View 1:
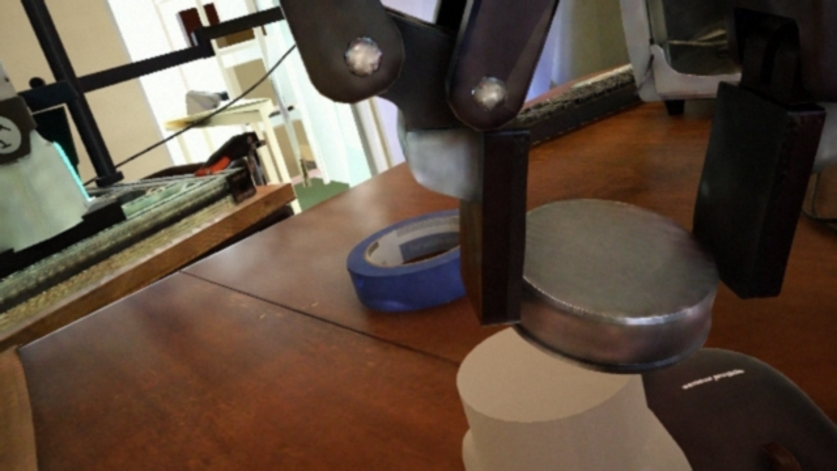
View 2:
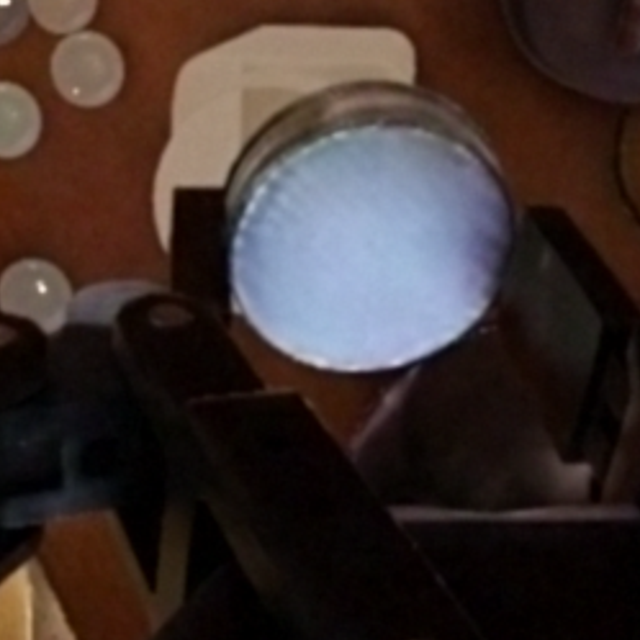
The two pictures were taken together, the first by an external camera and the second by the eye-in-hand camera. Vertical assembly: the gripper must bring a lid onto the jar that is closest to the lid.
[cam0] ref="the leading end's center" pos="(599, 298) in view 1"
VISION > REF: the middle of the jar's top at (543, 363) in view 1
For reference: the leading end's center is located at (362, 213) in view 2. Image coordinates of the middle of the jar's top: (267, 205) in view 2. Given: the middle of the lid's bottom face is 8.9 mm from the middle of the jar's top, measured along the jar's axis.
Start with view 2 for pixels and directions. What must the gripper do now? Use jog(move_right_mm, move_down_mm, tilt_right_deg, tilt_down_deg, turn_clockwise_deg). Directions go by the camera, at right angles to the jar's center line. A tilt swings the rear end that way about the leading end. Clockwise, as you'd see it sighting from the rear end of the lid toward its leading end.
jog(-15.5, 1.8, -12, -16, 0)
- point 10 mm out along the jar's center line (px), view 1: (533, 322)
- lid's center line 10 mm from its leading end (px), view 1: (607, 260)
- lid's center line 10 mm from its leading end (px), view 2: (372, 249)
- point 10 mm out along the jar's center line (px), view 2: (258, 220)
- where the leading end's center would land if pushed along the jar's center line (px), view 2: (365, 199)
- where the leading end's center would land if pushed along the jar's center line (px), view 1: (607, 335)

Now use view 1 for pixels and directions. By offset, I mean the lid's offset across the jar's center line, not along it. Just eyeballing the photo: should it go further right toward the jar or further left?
It should go further left.
